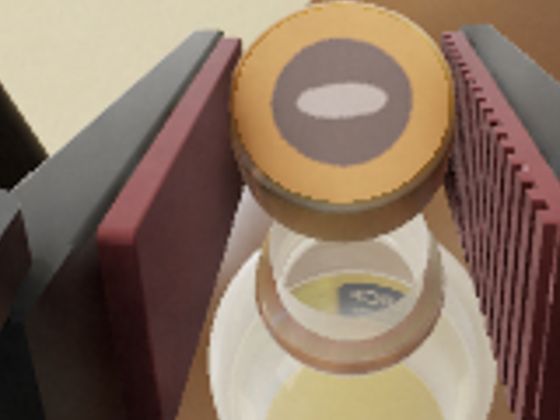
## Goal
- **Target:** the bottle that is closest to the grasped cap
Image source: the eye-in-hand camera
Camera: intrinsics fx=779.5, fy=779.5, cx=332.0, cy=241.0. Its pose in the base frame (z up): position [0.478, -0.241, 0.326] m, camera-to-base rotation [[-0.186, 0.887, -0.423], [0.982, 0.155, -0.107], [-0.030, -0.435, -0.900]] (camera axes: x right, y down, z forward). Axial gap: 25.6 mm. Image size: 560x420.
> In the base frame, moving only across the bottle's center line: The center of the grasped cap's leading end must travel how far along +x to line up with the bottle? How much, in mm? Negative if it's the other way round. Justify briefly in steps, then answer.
Move right ≈ 0.4 mm, along [-0.20, 0.98, 0.00]
Move farther from the camera ≈ -10.1 mm, along [-0.98, -0.20, 0.00]
x: 0.4 × -0.2 + -10.1 × -0.98 = 9.8 mm
=> 9.8

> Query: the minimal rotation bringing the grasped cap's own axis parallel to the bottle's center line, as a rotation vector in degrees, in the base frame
[2, -9, 0]

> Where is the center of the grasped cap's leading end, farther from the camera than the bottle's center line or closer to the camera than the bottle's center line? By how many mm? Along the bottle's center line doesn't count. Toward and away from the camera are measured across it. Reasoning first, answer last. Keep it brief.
Lower end at [343, 141], bottle at [349, 269]
Gap along the axis ≈ 25.6 mm
Pushed straight on, it lands at [345, 218]
Its miss has a component of 50.8 px farther from the camera
Scale that way ≈ 5.04 px/mm
Offset = 50.8 / 5.04 = 10.1 mm
=> 10.1 mm farther

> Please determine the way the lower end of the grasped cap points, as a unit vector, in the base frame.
[-0.16, -0.03, -0.99]

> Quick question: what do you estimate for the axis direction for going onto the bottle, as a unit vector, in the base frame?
[0.00, 0.00, -1.00]

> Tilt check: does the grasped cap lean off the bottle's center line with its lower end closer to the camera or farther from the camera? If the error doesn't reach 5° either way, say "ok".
Farther

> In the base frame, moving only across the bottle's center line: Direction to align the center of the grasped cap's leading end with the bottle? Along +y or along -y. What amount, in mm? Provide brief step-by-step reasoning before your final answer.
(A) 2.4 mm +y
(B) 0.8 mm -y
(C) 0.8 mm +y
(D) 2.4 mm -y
Move right ≈ 0.4 mm, along [-0.20, 0.98, 0.00]
Move farther from the camera ≈ -10.1 mm, along [-0.98, -0.20, 0.00]
y: 0.4 × 0.98 + -10.1 × -0.2 = 2.4 mm
=> A

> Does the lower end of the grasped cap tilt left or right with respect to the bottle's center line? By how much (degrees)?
0°

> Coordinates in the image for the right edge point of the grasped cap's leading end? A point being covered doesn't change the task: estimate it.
[450, 137]

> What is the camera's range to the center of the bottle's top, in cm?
13.7 cm

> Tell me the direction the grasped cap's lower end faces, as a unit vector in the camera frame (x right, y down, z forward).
[0.03, 0.28, 0.96]

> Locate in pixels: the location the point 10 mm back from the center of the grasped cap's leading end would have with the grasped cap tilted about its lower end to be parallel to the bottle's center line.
[342, 102]
